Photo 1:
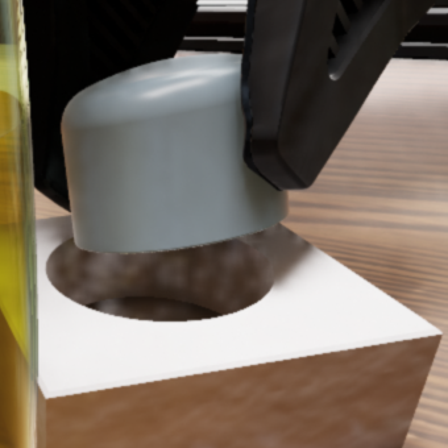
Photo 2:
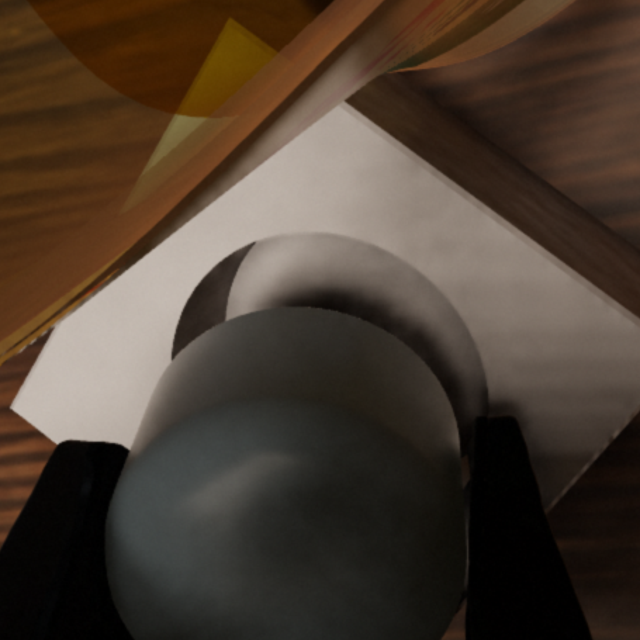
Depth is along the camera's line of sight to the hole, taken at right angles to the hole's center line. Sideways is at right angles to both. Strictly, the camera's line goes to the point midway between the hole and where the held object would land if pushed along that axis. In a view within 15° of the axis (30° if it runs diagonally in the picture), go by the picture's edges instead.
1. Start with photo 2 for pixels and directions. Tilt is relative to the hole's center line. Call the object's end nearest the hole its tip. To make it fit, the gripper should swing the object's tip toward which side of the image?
Right

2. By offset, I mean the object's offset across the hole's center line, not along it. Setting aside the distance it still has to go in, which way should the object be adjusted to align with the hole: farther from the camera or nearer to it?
Nearer

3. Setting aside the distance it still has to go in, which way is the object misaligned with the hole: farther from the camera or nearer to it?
Farther
